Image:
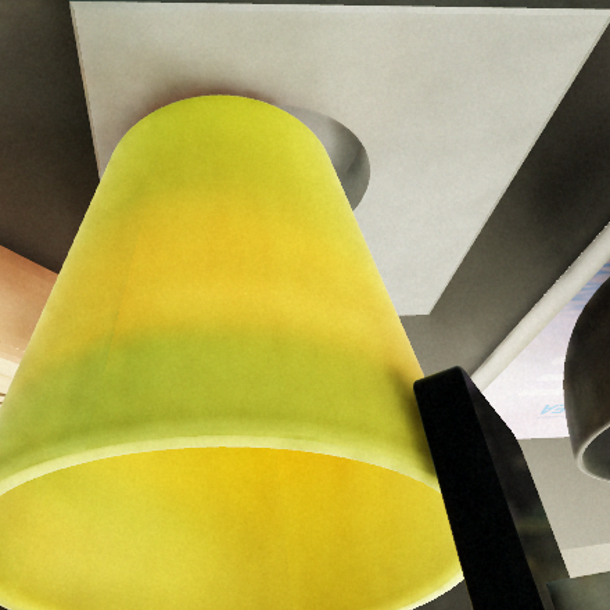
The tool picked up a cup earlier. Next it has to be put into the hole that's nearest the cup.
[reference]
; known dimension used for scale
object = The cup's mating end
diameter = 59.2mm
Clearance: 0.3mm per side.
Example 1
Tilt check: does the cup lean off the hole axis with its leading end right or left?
Right
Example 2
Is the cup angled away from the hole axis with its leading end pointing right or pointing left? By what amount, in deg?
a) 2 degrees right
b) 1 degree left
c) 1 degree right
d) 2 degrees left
a
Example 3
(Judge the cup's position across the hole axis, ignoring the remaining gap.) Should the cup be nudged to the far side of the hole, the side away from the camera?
Yes
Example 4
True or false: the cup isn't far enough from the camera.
True
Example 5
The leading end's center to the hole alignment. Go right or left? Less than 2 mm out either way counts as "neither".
Right
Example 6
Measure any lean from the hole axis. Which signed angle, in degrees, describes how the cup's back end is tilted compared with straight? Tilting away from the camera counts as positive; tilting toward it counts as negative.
-11°
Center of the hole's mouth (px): (257, 189)
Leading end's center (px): (220, 190)
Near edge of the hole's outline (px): (253, 104)
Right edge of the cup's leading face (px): (334, 183)
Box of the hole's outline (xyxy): [144, 104, 370, 252]
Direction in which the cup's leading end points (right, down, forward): [-0.02, -0.69, 0.72]
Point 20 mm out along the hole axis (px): (264, 252)
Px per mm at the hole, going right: 3.8
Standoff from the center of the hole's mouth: 7.0 mm
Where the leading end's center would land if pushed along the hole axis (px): (219, 168)
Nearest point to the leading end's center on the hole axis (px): (259, 210)
